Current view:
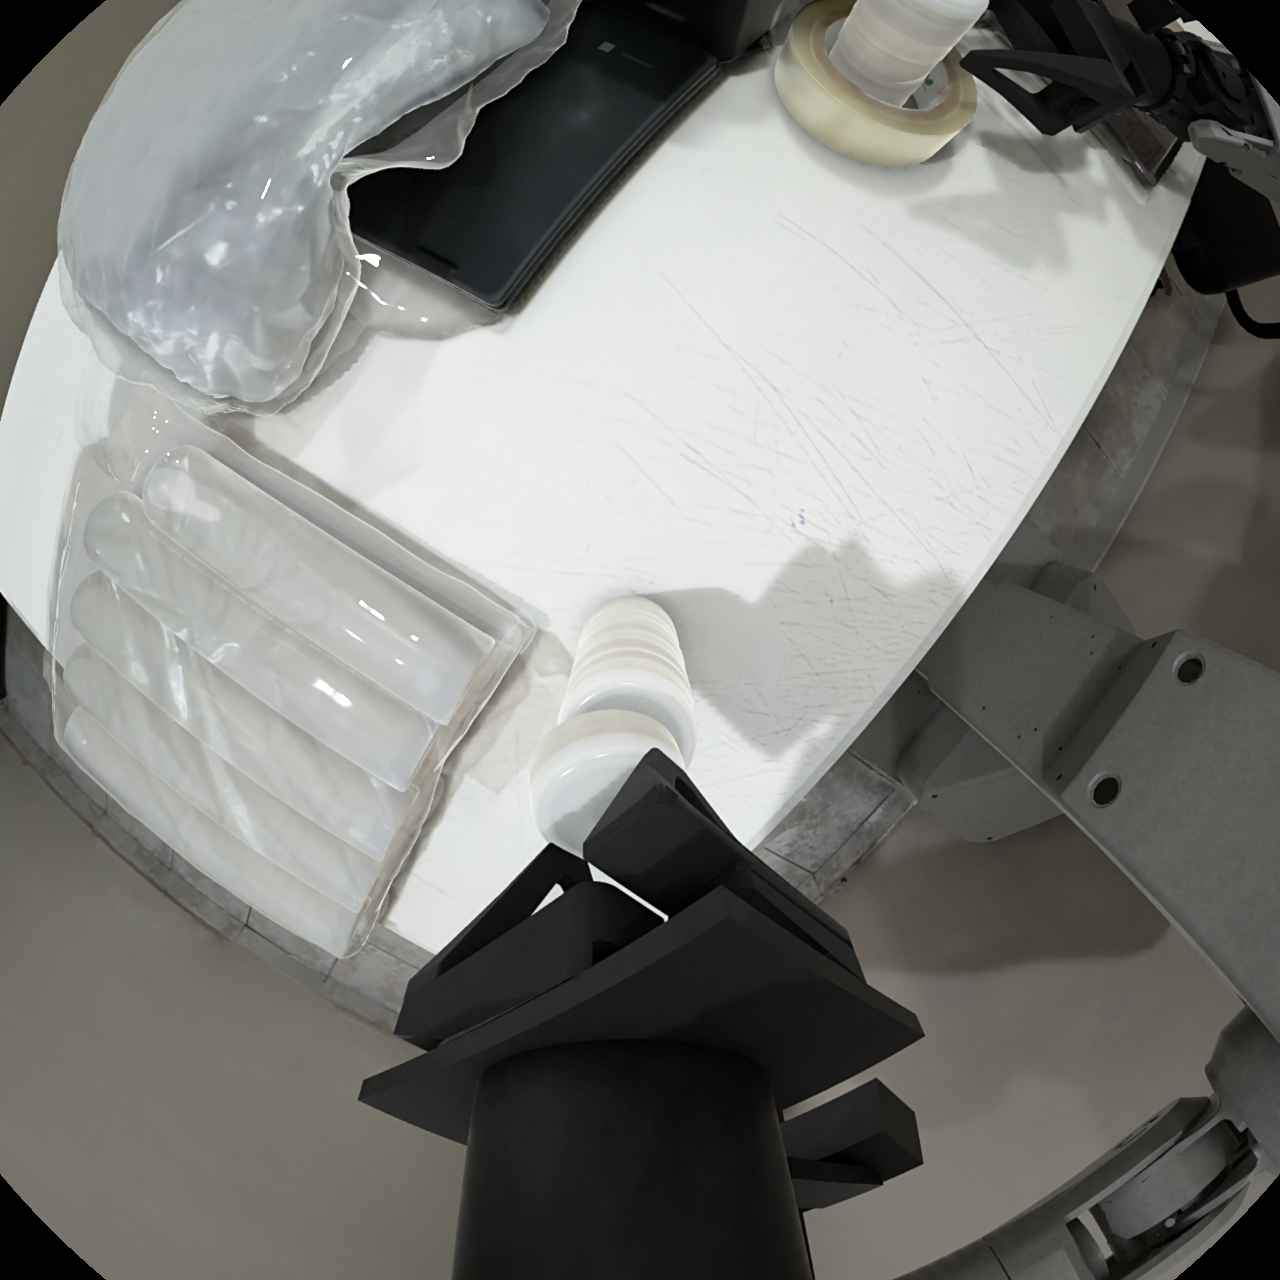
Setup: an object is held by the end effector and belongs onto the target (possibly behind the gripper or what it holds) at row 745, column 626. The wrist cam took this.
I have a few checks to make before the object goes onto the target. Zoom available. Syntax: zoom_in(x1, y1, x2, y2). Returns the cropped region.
zoom_in(510, 630, 780, 900)
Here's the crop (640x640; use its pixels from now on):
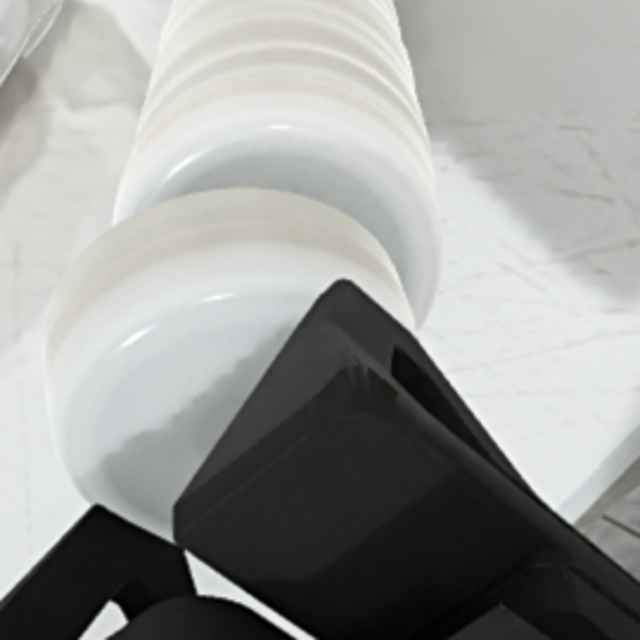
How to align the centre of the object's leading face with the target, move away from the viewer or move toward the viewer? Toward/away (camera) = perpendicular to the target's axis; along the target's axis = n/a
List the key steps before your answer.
Leading end at [225, 337], target at [277, 272]
Gap along the axis ≈ 12.8 mm
Pushed straight on, it lands at [228, 295]
Its miss has a component of 24.6 px away from the viewer
Scale that way ≈ 5.67 px/mm
Offset = 24.6 / 5.67 = 4.3 mm
Final answer: Toward
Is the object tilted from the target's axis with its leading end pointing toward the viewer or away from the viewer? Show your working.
If it were straight, the object would be seen about 31° from end-on
It's seen about 42° from end-on
Its tail end leans 42 - 31 = 11° away from the viewer, so its leading end points toward the viewer
Final answer: Toward
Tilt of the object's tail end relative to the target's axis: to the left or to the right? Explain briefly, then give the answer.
Leading end at [225, 337]
10 mm back along its center line: [235, 383]
If it were straight, that would be at [222, 373]
The difference has a component of 13.4 px to the right
At about 7.14 px/mm, that's 13.4 / 7.14 = 1.9 mm
Its tail end leans asin(1.9 / 10) = 11° that way, so its leading end points to the left
Final answer: Right
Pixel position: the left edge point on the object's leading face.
[41, 348]
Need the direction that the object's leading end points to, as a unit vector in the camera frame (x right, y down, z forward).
[-0.19, -0.47, 0.86]
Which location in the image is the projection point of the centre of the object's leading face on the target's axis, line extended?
[276, 314]
